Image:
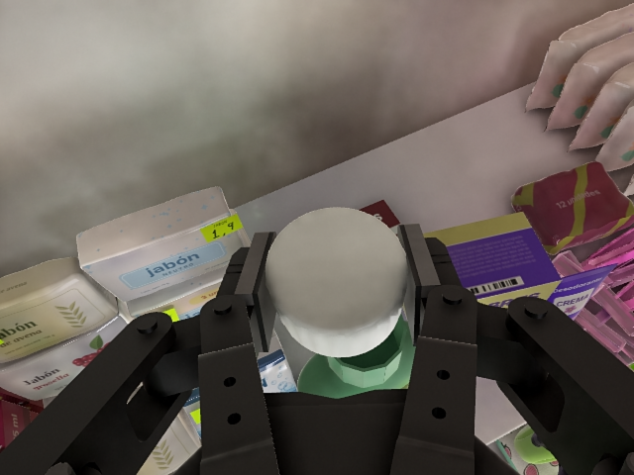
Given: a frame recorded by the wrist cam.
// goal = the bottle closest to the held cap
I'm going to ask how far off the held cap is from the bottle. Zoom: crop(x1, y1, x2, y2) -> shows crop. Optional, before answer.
crop(200, 210, 440, 450)
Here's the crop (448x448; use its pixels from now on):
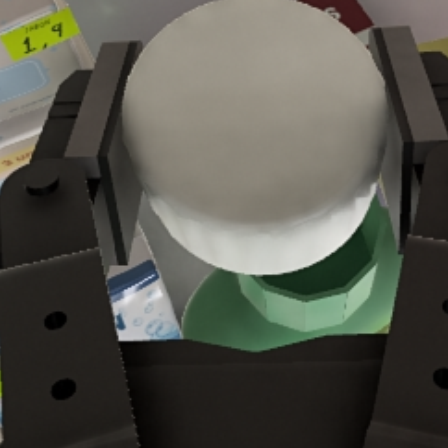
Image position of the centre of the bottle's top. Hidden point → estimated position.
(305, 223)
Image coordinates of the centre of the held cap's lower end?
(260, 166)
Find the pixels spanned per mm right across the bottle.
4.3
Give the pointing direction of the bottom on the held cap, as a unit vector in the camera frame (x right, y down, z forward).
[0.08, 0.41, 0.91]
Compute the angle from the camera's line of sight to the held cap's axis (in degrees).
17°
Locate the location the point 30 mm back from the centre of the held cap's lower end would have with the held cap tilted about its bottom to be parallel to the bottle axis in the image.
(253, 91)
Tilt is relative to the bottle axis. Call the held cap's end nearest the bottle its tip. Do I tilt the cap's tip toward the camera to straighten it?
Yes.
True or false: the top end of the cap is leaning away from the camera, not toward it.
False
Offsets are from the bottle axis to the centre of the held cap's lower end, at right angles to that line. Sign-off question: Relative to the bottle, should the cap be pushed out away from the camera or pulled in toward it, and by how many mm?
Out away from the camera, 4 mm
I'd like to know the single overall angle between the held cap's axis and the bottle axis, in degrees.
7°
